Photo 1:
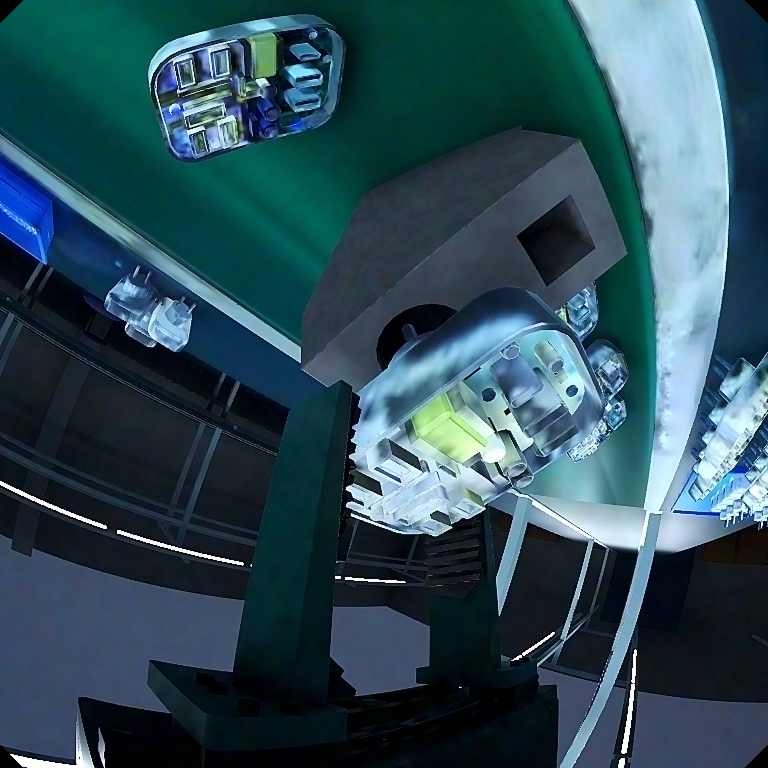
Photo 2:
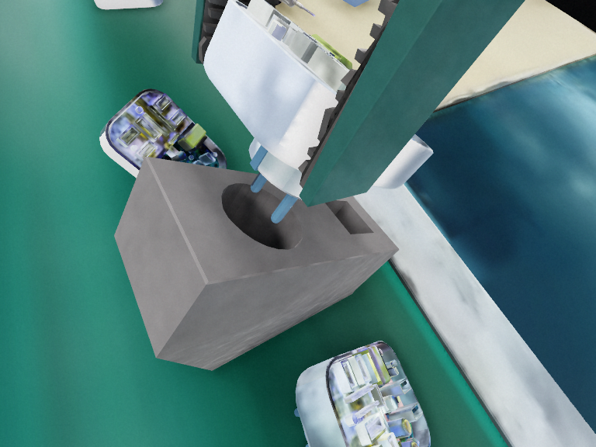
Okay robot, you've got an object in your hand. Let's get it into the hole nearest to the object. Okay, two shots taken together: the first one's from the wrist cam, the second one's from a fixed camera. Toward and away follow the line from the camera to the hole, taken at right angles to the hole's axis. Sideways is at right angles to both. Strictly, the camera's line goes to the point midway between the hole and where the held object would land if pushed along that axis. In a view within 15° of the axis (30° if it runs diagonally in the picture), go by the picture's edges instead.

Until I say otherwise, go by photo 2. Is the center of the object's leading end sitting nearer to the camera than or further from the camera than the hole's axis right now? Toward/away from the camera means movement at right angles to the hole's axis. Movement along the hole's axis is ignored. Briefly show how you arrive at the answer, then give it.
Photo 2: leading end at (263, 205), hole at (264, 214)
Photo 1: leading end at (421, 341), hole at (425, 347)
Let g be the gap along the axis, d the offset away from photo 2's camera, and s the offset to the right in photo 2
s ≈ -2.6 mm
In photo 2 it looks 2.7 mm out along the axis: 0.86 g + 0.51 d + 0.01 s = 2.7
In photo 1 it looks -2.7 mm out along the axis: 0.62 g - 0.65 d + 0.44 s = -2.7
Solving: g = 1.1 mm, d = 3.5 mm
=> Further

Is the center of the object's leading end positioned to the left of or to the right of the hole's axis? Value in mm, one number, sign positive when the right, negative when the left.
-2.6
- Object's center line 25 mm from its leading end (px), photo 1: (439, 381)
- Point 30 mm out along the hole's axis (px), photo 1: (446, 397)
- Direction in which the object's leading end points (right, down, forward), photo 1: [-0.17, -0.64, 0.75]
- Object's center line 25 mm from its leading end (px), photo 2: (294, 161)
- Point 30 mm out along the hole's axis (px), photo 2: (303, 159)
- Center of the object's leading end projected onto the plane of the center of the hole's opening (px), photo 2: (261, 207)
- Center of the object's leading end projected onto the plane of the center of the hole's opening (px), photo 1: (421, 339)
